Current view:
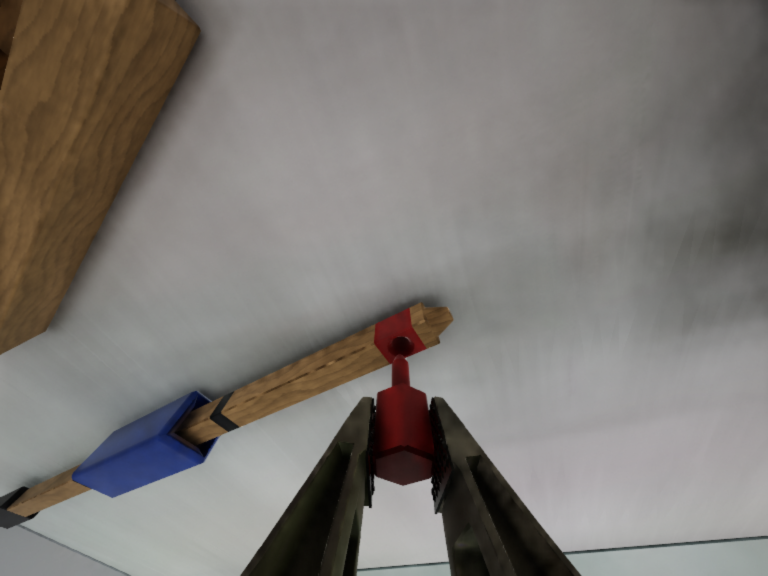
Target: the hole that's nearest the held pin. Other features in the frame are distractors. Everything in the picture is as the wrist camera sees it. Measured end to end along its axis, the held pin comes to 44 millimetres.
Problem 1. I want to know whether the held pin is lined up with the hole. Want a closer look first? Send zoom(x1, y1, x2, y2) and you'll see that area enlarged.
zoom(330, 310, 460, 440)
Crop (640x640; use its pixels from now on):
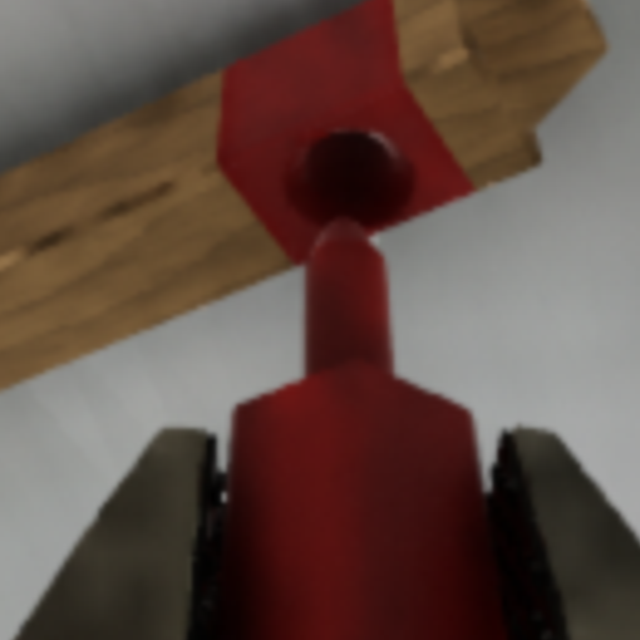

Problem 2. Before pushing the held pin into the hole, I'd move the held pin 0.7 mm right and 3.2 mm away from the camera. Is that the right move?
Yes. It's already straight, so go ahead.

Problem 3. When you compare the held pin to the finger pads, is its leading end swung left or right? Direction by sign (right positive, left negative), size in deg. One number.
-1
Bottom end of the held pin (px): [344, 229]
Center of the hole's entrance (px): [348, 180]
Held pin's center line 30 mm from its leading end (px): [354, 549]
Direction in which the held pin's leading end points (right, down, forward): [0.03, -0.46, 0.89]
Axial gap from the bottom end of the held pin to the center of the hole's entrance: 9.8 mm
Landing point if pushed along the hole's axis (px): [340, 155]
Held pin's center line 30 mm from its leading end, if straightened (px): [359, 555]
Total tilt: 1°
